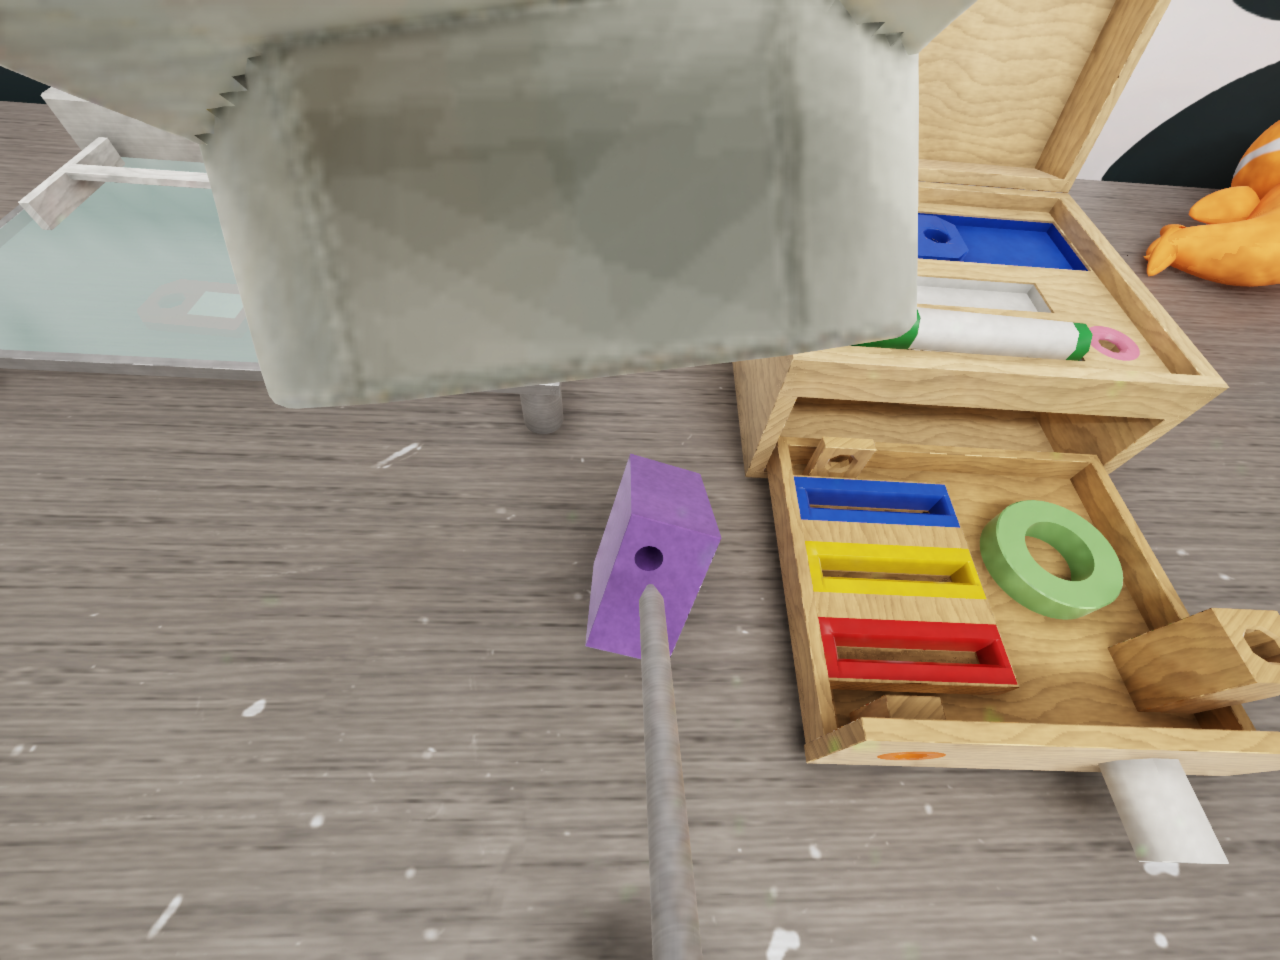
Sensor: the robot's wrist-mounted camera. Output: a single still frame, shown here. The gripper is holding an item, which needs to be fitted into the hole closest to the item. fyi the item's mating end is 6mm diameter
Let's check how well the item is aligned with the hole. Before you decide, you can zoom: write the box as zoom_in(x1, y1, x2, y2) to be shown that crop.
zoom_in(540, 500, 730, 690)
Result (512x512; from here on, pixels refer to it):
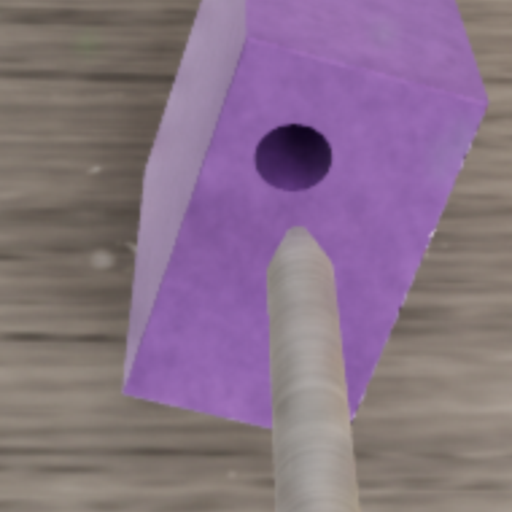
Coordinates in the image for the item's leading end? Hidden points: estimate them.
[297, 234]
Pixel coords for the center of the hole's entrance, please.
[293, 158]
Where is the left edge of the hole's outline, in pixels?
[254, 160]
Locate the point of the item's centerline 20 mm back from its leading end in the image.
[308, 380]
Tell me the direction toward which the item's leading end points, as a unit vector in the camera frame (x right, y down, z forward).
[-0.03, -0.40, 0.92]
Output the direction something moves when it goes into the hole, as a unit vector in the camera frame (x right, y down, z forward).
[-0.02, -0.39, 0.92]
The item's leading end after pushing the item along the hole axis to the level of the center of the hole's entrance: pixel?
[289, 130]
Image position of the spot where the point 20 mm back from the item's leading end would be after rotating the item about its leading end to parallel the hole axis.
[307, 378]
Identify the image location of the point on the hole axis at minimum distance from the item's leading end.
[301, 264]
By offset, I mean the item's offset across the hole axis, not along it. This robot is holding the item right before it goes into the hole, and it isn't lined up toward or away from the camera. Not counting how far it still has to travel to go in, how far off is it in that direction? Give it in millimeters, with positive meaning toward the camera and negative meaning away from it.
+3.4 mm
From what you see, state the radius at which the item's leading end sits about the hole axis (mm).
3.4
